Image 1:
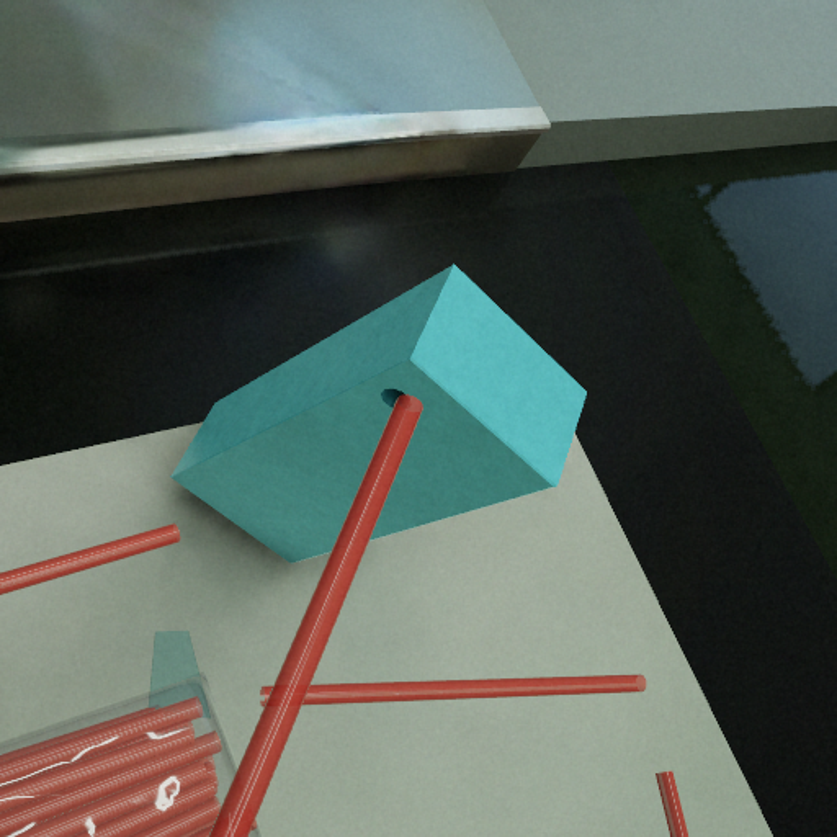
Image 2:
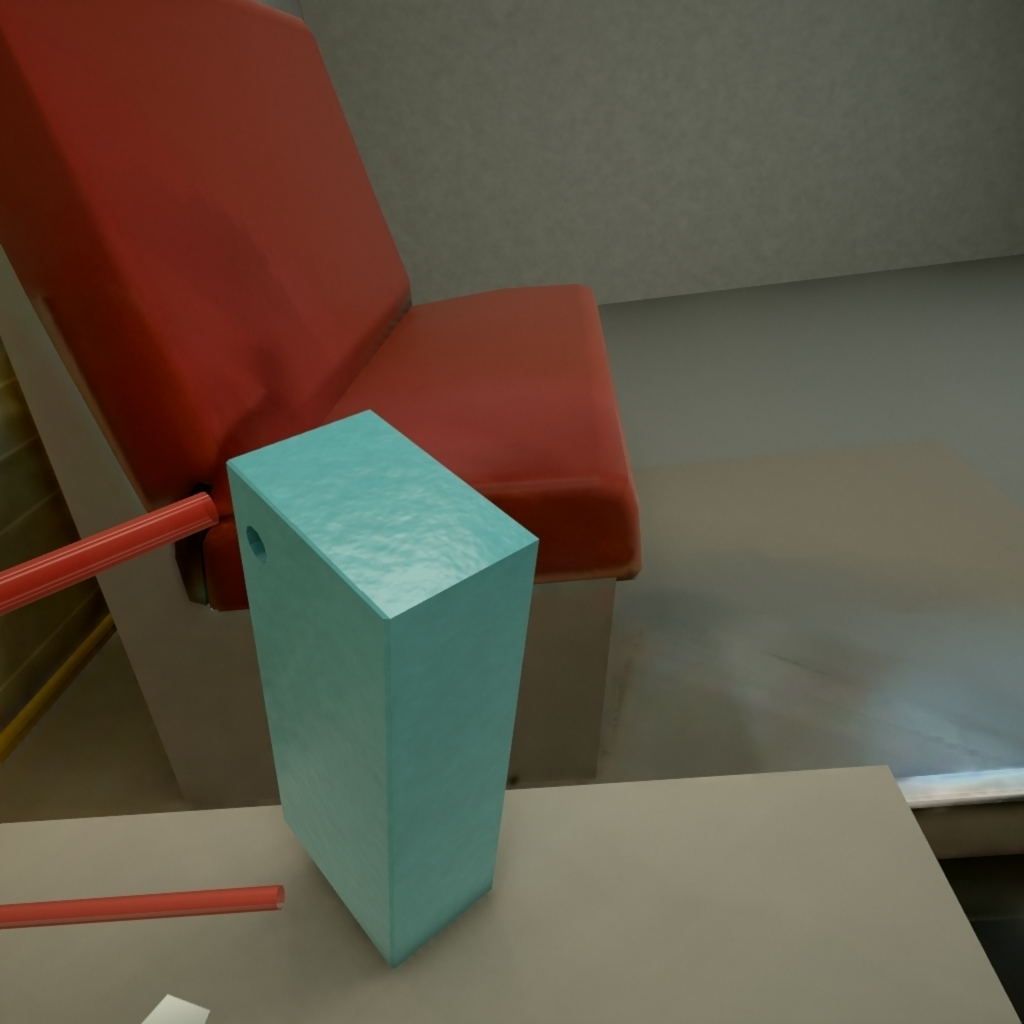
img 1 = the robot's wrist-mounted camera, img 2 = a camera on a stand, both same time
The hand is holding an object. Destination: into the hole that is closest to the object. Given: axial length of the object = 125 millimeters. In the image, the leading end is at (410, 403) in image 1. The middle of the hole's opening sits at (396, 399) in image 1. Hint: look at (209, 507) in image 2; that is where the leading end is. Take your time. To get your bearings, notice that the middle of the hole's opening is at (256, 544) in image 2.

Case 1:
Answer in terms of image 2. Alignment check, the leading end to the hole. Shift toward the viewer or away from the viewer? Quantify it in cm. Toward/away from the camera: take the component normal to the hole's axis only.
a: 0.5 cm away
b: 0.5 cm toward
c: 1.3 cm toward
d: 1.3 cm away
a

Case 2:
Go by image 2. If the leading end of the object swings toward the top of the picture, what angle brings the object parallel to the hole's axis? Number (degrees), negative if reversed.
-1
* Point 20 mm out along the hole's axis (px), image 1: (361, 474)
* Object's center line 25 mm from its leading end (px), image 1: (366, 507)
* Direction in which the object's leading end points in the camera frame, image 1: [0.32, -0.77, 0.55]
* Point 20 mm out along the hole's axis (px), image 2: (137, 595)
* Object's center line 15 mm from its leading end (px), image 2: (114, 546)
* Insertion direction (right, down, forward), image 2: [0.74, -0.37, 0.56]
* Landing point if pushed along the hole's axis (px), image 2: (245, 494)
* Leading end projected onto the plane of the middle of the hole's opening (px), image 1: (420, 381)
